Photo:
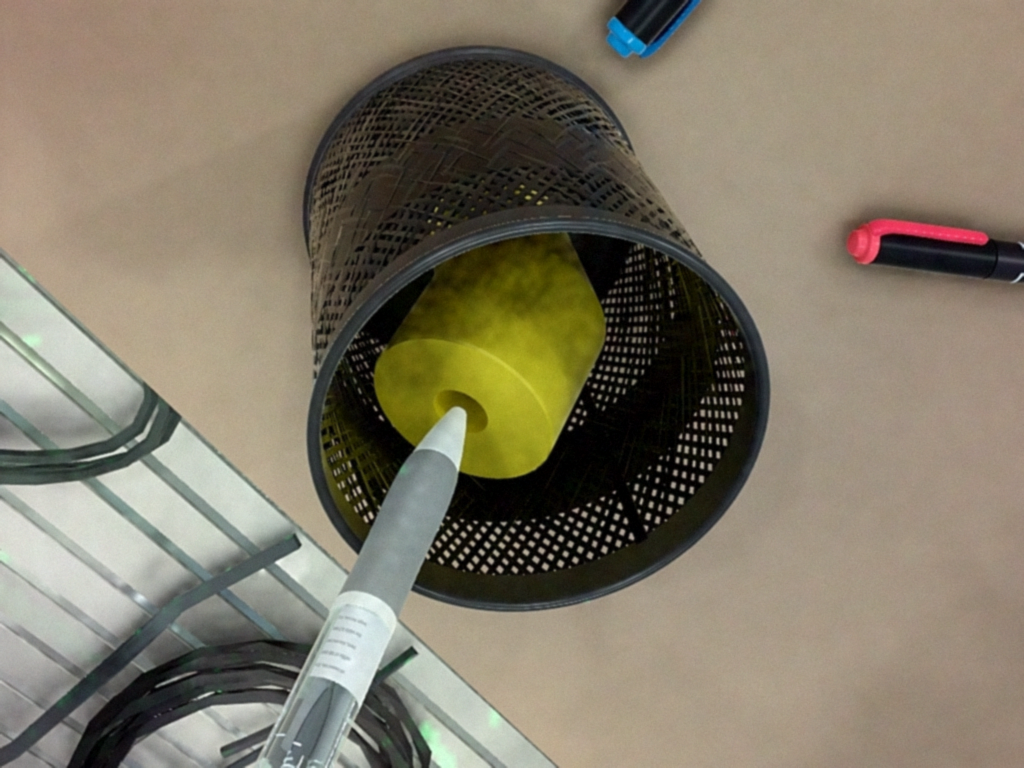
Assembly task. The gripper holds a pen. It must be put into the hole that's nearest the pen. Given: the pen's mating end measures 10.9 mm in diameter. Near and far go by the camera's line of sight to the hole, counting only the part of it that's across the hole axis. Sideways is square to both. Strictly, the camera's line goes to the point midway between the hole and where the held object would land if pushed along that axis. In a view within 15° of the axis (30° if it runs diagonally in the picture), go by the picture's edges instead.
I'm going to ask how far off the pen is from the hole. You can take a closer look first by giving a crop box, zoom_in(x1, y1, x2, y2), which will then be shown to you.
zoom_in(260, 260, 530, 530)
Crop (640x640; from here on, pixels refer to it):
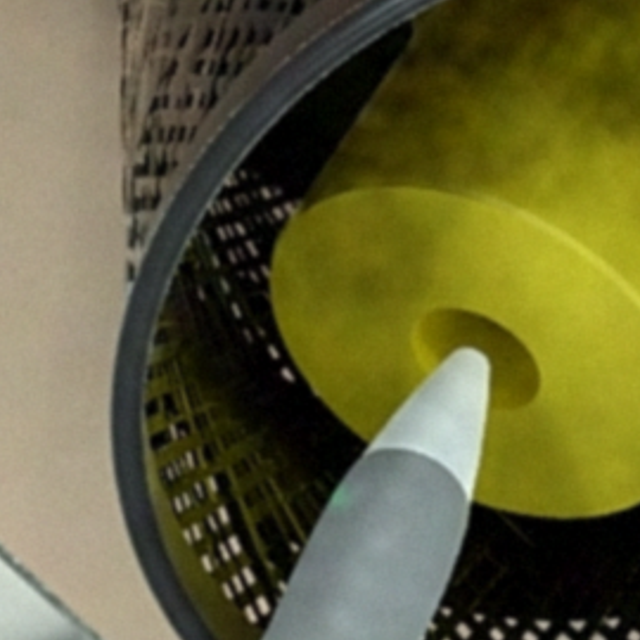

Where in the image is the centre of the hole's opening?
(475, 360)

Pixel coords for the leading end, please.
(470, 362)

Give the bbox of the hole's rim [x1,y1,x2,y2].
[411, 308, 540, 410]

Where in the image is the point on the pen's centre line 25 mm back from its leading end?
(371, 576)

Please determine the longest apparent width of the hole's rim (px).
141 px

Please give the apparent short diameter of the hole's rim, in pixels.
85 px

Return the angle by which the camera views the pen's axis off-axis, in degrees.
45°

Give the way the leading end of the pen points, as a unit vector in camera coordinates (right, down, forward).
[0.27, -0.63, 0.73]

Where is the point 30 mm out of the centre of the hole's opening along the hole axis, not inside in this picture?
(322, 620)

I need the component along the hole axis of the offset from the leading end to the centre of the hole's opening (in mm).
7.4 mm

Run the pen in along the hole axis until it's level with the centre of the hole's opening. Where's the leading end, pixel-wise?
(506, 300)

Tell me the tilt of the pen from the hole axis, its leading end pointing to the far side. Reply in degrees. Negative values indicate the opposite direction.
8

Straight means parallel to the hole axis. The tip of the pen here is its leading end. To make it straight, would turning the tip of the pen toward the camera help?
Yes

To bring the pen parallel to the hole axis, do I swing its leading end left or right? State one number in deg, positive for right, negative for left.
4

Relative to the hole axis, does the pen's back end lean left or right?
Right

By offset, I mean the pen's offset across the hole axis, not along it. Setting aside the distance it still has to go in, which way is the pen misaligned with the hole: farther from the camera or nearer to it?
Nearer

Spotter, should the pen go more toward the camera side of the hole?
No
